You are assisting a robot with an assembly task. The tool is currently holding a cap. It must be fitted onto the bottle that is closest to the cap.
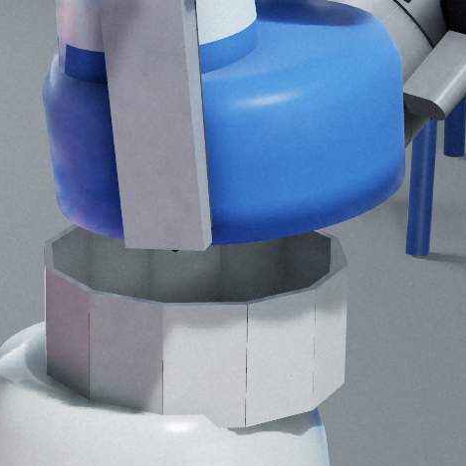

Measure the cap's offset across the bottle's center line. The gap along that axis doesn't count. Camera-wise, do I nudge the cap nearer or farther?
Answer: farther
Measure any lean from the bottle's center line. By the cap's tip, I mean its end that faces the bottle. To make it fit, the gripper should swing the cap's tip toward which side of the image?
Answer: Left
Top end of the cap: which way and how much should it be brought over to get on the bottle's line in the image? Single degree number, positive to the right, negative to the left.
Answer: 5.4°
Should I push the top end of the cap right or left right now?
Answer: Right
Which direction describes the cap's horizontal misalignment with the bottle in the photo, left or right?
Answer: Right
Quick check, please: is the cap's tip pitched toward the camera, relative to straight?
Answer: No
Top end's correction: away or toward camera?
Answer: away
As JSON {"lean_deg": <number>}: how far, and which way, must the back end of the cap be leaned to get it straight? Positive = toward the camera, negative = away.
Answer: {"lean_deg": -1.5}
